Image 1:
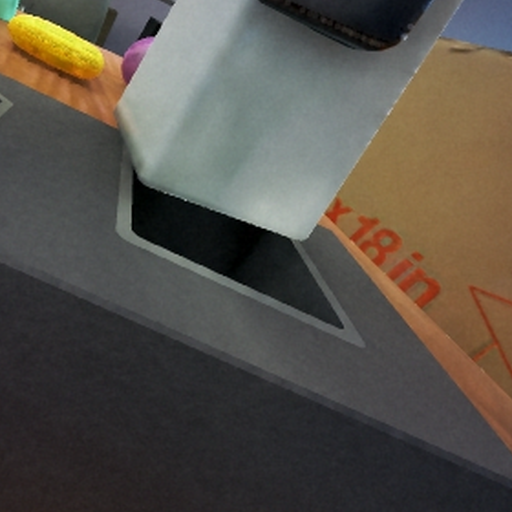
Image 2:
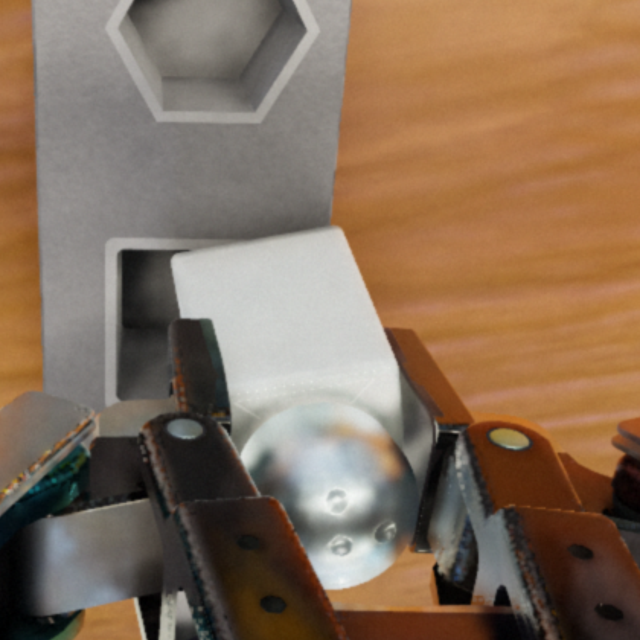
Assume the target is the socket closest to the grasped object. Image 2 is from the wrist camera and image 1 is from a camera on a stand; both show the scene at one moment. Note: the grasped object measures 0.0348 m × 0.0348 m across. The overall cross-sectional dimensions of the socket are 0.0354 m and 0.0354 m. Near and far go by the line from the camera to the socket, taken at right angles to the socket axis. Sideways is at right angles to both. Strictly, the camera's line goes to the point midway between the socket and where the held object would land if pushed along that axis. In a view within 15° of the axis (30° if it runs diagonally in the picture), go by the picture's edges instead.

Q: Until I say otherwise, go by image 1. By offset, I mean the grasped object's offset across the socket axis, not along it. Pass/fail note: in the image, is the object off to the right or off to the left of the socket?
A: Off to the left
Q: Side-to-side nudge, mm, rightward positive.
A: 8.9 mm
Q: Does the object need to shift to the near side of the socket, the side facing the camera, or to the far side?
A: near
